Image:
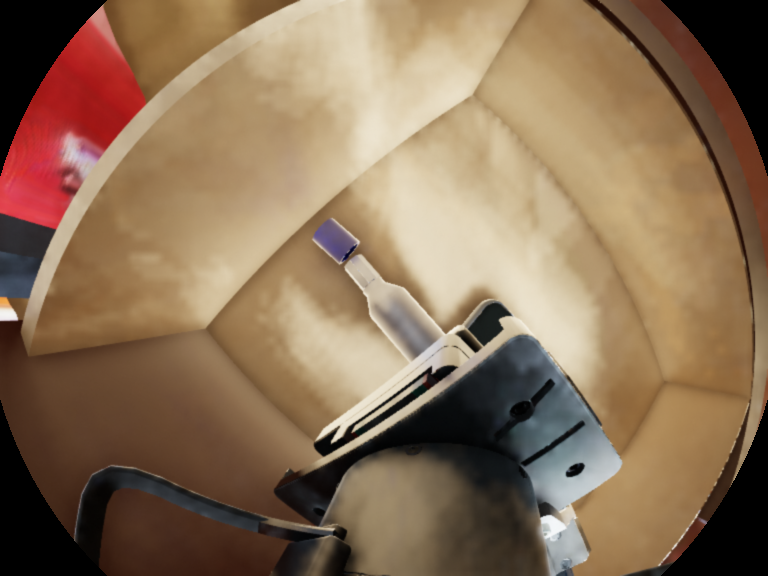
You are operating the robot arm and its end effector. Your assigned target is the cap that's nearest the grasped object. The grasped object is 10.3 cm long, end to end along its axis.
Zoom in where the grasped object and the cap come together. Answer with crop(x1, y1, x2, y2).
crop(280, 220, 400, 340)
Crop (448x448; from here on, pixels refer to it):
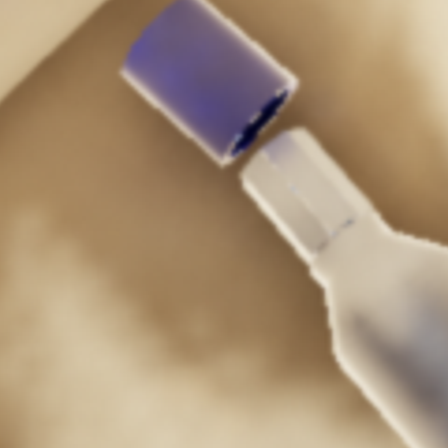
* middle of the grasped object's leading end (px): (273, 157)
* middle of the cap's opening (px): (259, 123)
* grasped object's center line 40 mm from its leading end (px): (433, 341)
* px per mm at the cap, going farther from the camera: 0.9
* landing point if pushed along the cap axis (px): (251, 138)

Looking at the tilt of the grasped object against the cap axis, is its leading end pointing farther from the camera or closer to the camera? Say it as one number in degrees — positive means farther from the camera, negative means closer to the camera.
15

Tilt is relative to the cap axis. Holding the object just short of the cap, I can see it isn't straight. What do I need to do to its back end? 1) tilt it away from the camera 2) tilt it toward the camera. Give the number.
1

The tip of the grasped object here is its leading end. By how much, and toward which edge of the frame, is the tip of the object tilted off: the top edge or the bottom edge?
7° toward the top edge

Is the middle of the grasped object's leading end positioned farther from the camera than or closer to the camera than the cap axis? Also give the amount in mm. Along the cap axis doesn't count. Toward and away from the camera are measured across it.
Unclear from this view: somewhere between 9 mm closer and 9 mm farther. A closer look or another angle would help.
